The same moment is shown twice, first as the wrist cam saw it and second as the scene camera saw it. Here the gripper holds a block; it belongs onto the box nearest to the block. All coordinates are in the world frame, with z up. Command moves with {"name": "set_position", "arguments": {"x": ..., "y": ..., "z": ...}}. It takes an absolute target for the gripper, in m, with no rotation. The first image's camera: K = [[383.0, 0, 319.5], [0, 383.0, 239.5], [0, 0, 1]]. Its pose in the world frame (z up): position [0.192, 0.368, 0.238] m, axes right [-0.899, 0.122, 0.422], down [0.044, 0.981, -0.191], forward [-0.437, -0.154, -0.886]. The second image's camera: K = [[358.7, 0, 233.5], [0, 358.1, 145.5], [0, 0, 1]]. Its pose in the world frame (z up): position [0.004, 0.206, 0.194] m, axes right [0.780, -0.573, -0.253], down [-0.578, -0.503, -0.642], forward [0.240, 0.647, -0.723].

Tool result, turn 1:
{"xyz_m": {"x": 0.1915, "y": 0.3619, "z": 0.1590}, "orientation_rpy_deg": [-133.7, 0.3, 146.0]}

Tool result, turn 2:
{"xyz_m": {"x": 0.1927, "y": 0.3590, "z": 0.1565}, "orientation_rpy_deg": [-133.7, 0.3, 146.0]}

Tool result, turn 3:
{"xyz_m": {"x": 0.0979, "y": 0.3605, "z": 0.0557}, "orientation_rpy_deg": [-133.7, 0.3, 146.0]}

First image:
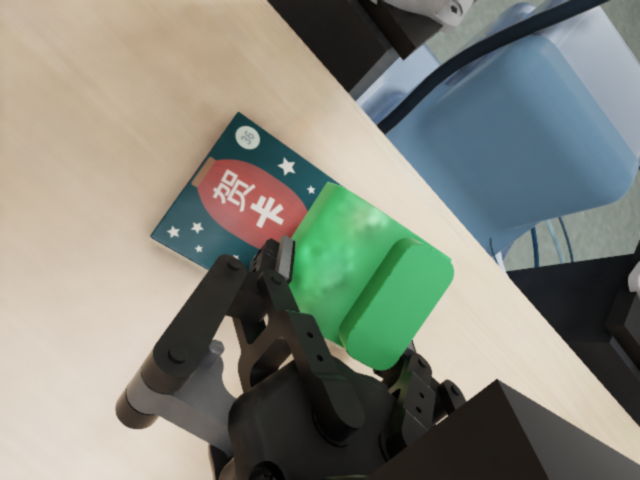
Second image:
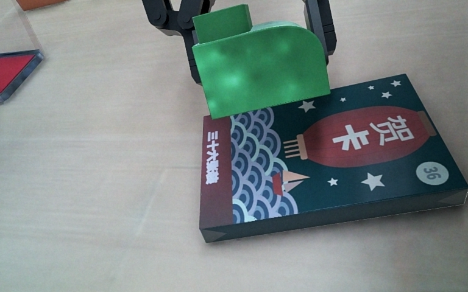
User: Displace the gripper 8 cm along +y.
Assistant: {"name": "set_position", "arguments": {"x": 0.0979, "y": 0.4405, "z": 0.0557}}

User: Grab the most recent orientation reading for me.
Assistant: [-133.7, 0.3, 146.0]

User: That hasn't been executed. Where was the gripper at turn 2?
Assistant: {"x": 0.1927, "y": 0.3590, "z": 0.1565}

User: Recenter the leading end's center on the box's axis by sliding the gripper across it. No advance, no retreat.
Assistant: {"name": "set_position", "arguments": {"x": 0.1055, "y": 0.3381, "z": 0.0557}}
